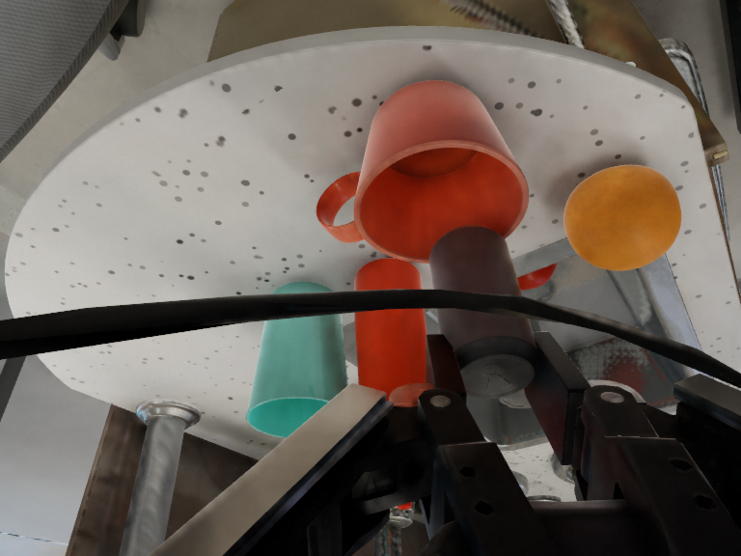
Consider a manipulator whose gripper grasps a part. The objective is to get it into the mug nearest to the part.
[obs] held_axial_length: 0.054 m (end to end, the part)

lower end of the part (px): (466, 249)
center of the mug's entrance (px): (440, 210)
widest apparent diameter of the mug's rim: 163 px
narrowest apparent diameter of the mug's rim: 111 px
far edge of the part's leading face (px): (470, 273)
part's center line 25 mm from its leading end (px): (478, 301)
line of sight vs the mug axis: 46.6 degrees
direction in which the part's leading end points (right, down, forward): [-0.02, -0.71, 0.70]
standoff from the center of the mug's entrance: 0.0033 m
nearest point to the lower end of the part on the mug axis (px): (441, 217)
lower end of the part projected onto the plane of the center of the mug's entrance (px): (465, 242)
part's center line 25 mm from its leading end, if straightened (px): (477, 307)
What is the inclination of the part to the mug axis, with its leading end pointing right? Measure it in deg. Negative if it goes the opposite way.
-1.4
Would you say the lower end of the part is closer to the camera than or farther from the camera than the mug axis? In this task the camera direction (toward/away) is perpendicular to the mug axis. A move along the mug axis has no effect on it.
farther
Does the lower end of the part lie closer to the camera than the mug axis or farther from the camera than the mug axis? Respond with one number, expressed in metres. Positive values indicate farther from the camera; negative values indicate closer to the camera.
0.0184
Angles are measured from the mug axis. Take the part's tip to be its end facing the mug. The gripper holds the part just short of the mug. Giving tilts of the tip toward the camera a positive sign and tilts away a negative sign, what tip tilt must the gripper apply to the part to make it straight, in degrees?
+7.0°
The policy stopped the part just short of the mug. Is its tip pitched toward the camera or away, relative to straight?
Its tip is pitched away from the camera.
